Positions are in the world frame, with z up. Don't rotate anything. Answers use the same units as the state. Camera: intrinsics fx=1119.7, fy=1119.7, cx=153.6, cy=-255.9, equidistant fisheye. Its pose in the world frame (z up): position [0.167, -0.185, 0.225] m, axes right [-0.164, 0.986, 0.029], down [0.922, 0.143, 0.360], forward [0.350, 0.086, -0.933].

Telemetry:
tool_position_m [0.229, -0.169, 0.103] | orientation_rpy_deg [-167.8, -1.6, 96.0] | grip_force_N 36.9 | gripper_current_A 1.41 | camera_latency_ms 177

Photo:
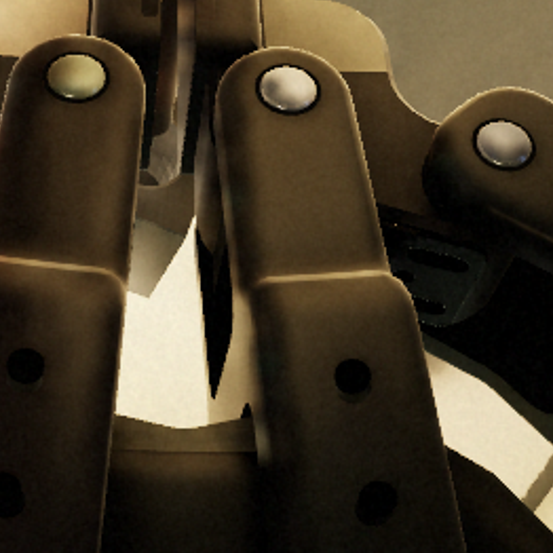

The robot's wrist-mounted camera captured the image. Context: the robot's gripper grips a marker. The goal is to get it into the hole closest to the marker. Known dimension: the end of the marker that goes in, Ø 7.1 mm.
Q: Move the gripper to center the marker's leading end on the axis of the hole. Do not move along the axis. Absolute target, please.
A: [0.229, -0.169, 0.103]

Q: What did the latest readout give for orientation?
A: [-167.8, -1.6, 96.0]
